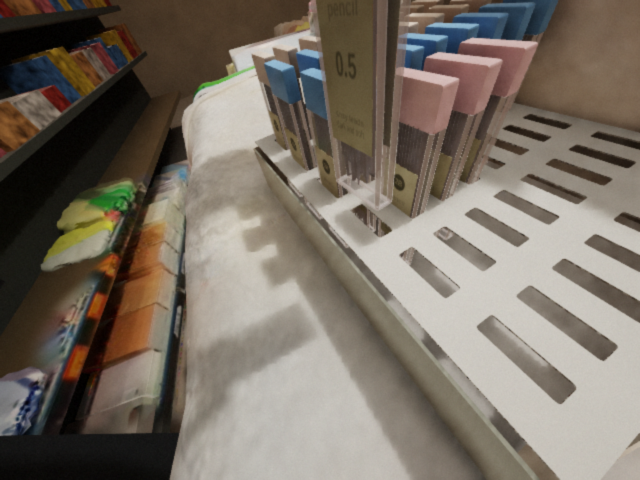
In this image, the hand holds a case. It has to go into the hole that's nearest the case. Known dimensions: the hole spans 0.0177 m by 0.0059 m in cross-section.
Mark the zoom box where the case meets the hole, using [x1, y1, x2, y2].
[150, 0, 540, 390]
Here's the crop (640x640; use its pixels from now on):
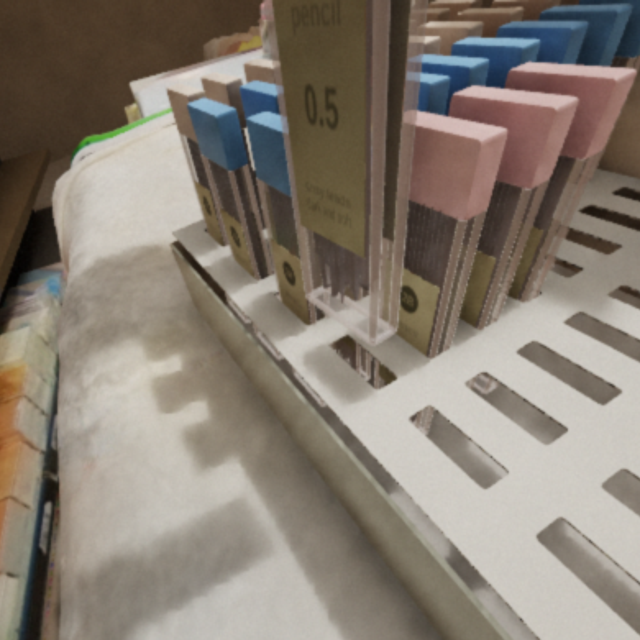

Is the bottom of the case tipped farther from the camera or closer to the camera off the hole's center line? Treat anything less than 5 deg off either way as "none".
none

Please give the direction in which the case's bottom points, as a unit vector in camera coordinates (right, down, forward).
[0.17, 0.64, 0.75]

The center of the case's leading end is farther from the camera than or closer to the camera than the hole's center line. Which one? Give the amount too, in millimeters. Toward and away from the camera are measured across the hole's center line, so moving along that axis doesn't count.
closer, 7.7 mm

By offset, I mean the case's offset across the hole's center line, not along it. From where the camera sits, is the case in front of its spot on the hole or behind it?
in front

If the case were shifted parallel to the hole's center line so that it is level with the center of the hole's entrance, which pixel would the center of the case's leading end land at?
(349, 387)

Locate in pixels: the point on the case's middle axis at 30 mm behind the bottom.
(339, 92)

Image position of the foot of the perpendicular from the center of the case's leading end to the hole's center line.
(362, 286)

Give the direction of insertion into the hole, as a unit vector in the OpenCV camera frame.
[0.16, 0.63, 0.76]

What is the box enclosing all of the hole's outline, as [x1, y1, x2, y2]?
[329, 335, 397, 389]

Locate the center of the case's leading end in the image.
(347, 315)

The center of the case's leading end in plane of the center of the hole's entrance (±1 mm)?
no

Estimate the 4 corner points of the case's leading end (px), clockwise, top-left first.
(303, 299), (327, 286), (398, 333), (372, 349)

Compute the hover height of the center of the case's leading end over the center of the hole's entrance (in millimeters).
19.0 mm

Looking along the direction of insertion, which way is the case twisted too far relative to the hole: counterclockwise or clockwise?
counterclockwise

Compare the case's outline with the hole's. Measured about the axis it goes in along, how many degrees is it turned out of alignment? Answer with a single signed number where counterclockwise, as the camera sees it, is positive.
+3 degrees

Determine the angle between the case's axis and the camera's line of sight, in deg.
52 deg

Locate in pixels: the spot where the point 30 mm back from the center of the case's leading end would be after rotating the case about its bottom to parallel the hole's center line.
(342, 93)

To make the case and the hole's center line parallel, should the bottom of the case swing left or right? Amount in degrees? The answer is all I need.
left, 1 deg

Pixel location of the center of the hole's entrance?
(361, 360)

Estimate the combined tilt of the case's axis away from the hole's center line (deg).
1 deg
